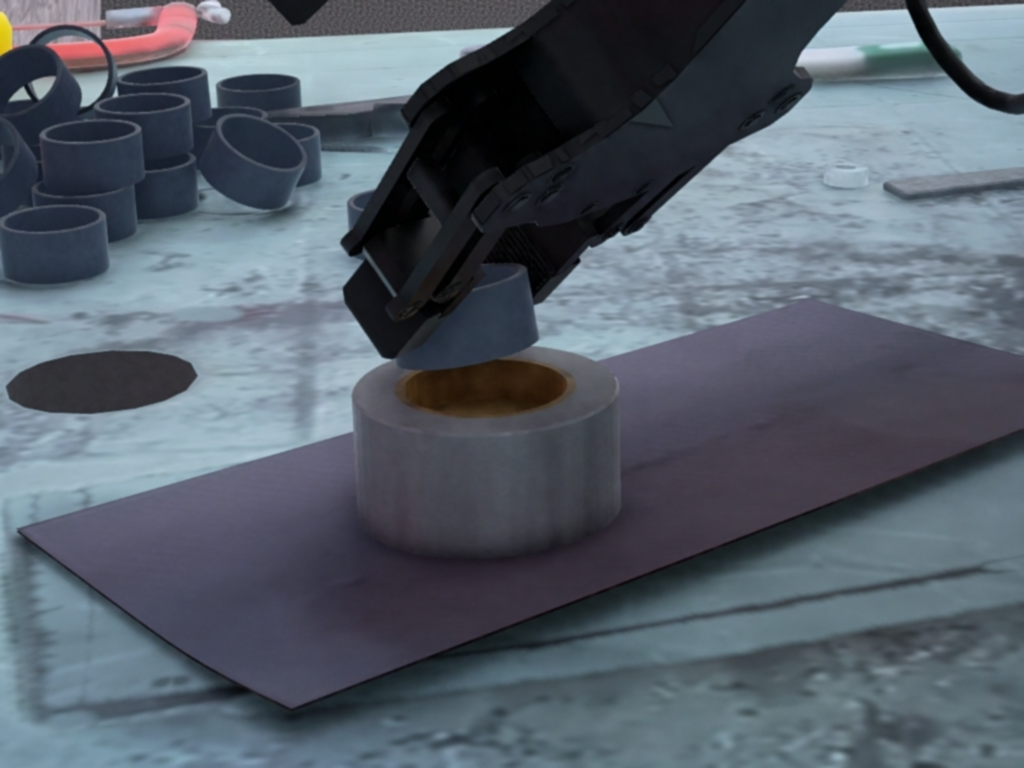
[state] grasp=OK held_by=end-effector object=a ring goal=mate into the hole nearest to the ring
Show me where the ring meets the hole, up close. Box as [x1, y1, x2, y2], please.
[300, 150, 650, 500]
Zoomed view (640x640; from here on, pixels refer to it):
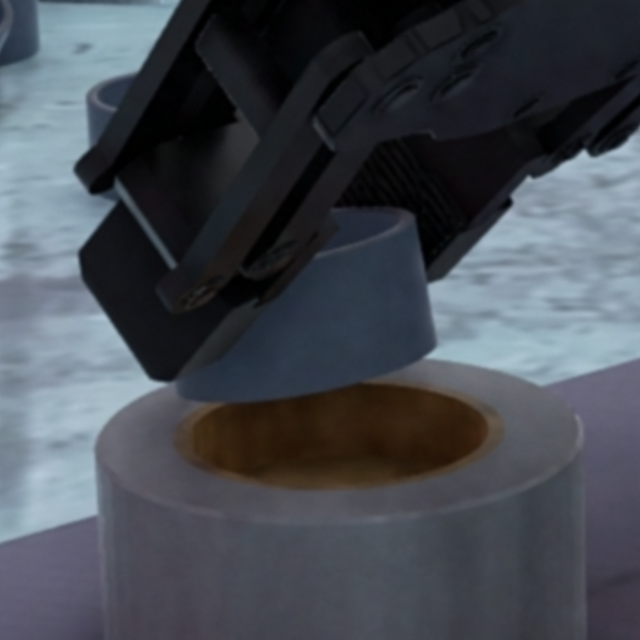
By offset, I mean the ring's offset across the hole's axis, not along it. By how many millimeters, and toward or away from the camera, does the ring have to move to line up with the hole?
8.0 mm toward the camera.
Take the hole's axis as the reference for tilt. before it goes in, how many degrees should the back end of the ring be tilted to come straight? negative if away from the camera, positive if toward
+7°
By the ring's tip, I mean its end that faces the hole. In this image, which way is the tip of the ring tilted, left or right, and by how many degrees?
Right, 8 degrees
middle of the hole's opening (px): [338, 432]
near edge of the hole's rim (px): [341, 484]
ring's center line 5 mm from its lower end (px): [298, 322]
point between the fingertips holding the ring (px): [245, 284]
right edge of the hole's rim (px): [489, 426]
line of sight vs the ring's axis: 78°
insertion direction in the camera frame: [0.03, 0.94, 0.34]
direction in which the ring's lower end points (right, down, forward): [0.18, 0.96, 0.22]
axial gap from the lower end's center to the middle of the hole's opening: 5.1 mm
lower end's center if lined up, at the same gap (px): [337, 388]
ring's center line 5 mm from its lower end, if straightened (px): [304, 322]
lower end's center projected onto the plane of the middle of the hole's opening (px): [308, 408]
